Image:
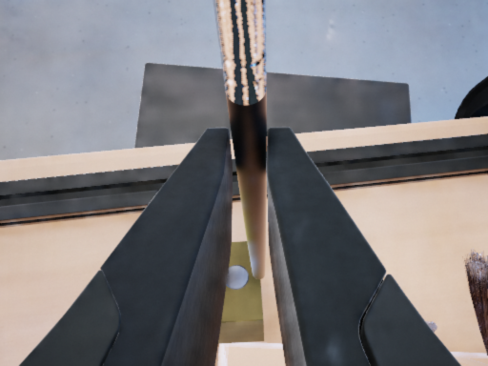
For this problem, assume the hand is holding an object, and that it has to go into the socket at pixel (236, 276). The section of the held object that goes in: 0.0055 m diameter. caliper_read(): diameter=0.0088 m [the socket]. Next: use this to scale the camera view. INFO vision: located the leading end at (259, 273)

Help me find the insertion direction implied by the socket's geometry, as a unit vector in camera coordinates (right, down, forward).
[0.05, 0.52, 0.85]
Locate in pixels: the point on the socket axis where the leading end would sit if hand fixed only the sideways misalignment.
(235, 275)
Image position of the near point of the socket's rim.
(237, 288)
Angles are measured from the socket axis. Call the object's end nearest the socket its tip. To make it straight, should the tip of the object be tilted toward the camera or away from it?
The tip should be tilted 4° toward the camera.
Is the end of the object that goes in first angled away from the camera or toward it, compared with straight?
away
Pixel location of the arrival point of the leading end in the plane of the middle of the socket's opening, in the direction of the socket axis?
(259, 275)
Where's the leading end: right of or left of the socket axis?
Right
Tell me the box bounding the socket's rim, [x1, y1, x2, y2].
[224, 265, 247, 288]
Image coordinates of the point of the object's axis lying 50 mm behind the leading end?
(255, 225)
